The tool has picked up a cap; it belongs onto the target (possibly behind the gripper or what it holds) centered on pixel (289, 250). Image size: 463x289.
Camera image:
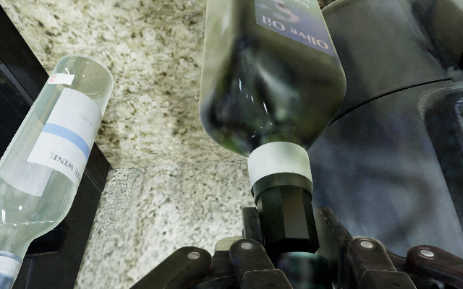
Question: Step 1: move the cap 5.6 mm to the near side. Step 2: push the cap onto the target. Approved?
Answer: Yes. It's already straight, so go ahead.

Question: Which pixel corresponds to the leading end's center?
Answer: (292, 265)

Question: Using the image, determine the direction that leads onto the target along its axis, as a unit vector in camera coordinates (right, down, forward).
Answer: [-0.01, -0.75, 0.66]

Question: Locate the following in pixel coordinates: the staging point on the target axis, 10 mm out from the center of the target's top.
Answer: (292, 273)

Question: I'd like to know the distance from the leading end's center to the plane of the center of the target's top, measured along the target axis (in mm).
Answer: 4.6

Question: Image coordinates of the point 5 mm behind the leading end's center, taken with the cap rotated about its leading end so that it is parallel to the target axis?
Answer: (293, 277)

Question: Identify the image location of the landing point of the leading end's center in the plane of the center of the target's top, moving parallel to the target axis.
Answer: (290, 255)
